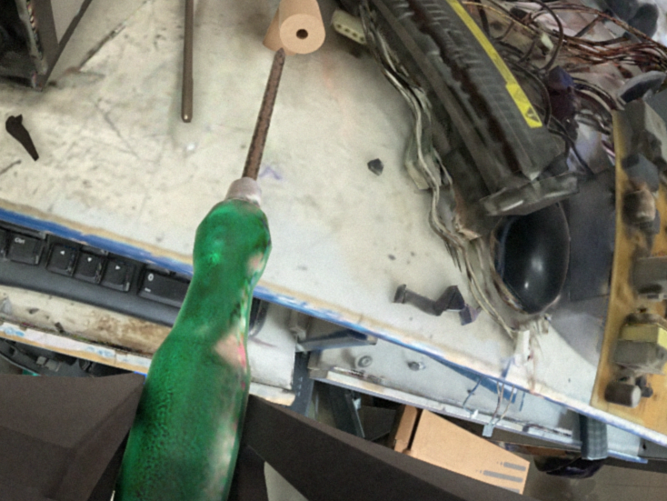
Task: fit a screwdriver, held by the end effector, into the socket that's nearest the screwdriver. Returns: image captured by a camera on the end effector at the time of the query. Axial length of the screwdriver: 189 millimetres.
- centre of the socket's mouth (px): (302, 34)
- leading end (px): (281, 49)
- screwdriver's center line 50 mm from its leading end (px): (266, 109)
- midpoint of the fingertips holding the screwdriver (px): (188, 408)
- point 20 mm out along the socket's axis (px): (303, 49)
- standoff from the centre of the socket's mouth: 19.6 mm
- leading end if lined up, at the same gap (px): (303, 48)
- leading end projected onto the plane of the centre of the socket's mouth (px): (281, 34)
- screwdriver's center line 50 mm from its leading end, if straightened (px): (281, 101)
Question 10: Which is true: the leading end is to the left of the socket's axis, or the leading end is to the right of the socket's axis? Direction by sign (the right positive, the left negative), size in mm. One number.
-9.7
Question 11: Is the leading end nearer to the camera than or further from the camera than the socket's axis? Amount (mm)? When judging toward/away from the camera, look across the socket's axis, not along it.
0.0 mm
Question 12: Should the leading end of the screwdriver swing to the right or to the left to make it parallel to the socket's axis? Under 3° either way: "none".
left
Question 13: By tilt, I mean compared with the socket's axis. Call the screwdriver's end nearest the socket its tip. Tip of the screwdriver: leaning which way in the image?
Right
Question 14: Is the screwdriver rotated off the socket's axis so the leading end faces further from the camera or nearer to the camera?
nearer
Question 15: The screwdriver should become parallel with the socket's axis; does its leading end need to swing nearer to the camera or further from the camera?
further
